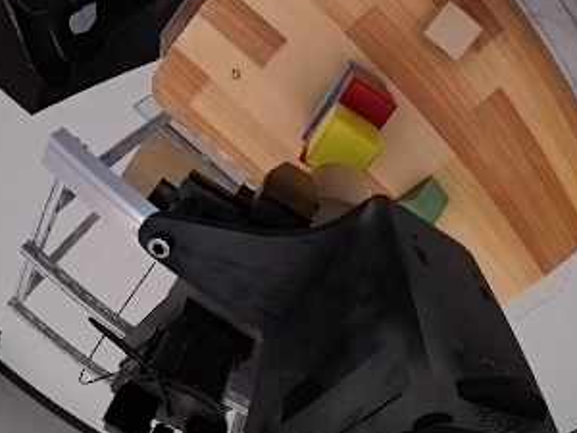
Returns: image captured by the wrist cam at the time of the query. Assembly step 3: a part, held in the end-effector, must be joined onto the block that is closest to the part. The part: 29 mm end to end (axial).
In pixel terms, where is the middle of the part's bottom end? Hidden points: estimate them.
(335, 193)
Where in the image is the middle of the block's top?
(343, 155)
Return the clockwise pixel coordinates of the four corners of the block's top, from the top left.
(334, 116), (383, 147), (350, 190), (303, 162)
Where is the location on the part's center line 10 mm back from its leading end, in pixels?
(334, 205)
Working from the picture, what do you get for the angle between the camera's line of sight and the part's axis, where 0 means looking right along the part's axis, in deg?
29.7
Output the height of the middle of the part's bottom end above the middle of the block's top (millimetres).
33.6
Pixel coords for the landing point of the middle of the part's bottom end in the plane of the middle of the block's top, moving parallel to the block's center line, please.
(338, 159)
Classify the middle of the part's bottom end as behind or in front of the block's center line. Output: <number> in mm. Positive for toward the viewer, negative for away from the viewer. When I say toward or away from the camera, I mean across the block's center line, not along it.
-2.7
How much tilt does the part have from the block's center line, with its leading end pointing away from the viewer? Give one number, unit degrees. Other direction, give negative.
-0.1
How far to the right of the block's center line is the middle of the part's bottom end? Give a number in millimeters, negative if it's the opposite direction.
-2.5
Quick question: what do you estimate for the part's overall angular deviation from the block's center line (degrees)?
0.5
